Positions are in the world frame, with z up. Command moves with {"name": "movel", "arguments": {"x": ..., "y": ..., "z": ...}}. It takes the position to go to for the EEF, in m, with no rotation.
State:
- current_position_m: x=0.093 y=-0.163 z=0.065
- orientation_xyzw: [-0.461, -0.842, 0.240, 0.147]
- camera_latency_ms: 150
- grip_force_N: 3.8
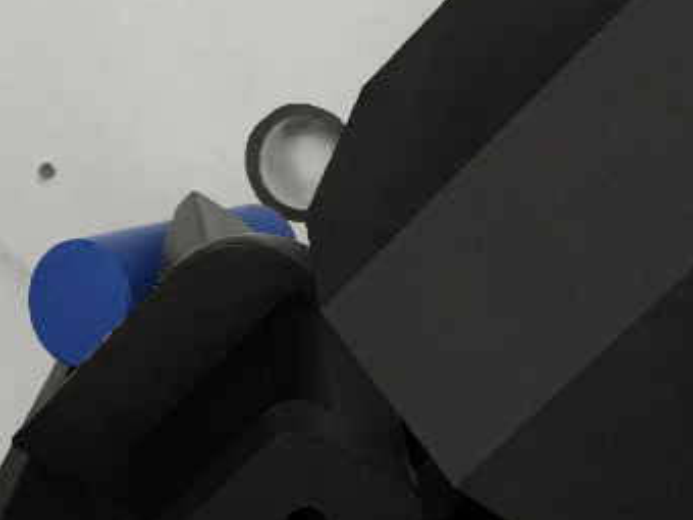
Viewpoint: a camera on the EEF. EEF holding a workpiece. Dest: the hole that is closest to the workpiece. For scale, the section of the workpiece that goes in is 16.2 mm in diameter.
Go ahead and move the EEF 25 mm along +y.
{"name": "movel", "arguments": {"x": 0.093, "y": -0.138, "z": 0.065}}
